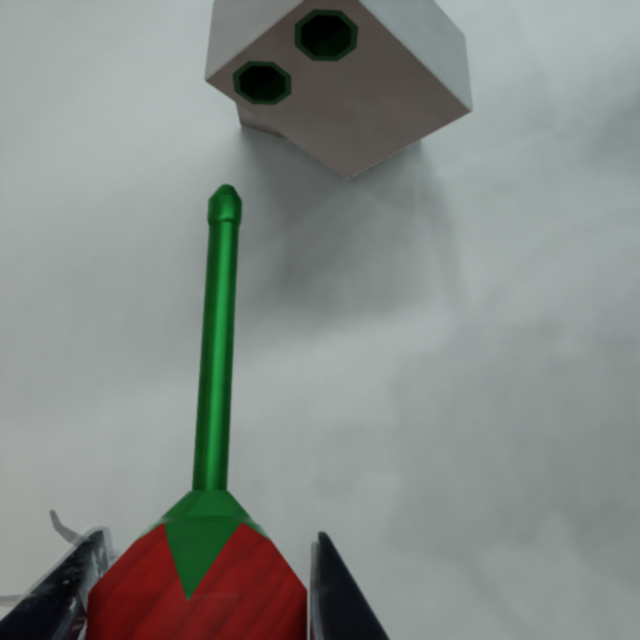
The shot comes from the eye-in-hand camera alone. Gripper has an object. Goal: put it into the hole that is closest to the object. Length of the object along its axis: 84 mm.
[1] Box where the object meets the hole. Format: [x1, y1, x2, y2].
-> [30, 0, 420, 390]
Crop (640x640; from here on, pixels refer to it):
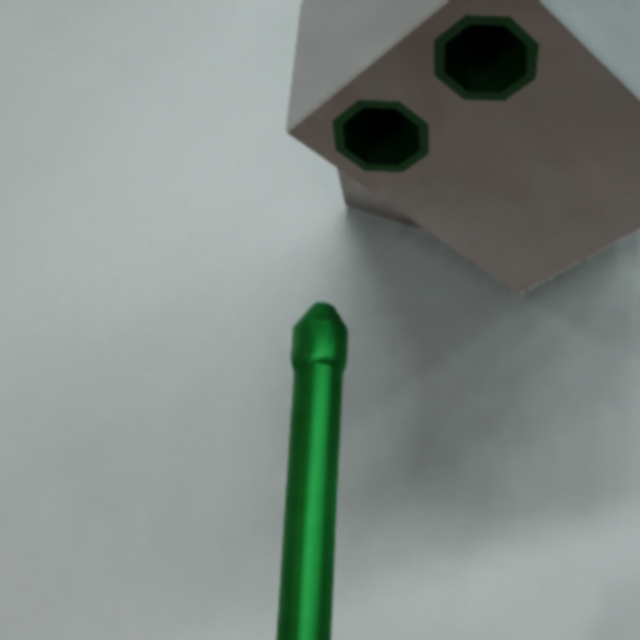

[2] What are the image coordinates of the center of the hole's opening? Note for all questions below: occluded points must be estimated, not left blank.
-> (381, 137)

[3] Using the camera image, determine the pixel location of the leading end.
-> (322, 307)

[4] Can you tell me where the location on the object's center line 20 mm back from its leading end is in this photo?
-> (313, 468)

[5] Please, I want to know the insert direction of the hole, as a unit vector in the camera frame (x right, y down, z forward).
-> [0.02, -0.91, 0.42]

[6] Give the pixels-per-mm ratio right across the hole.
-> 8.1

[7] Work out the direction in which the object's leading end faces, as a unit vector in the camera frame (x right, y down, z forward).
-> [-0.01, -0.93, 0.36]

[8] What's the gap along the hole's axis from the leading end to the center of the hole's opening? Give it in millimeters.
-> 27 mm

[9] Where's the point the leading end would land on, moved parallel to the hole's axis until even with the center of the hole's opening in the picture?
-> (338, 129)

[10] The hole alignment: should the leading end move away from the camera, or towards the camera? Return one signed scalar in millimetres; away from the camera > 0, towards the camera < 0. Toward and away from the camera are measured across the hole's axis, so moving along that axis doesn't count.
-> 0

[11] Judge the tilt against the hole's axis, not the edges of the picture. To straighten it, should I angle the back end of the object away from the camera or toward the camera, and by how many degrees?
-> Toward the camera, 3 degrees

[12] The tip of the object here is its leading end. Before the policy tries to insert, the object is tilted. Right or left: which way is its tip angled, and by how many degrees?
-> Left, 2 degrees
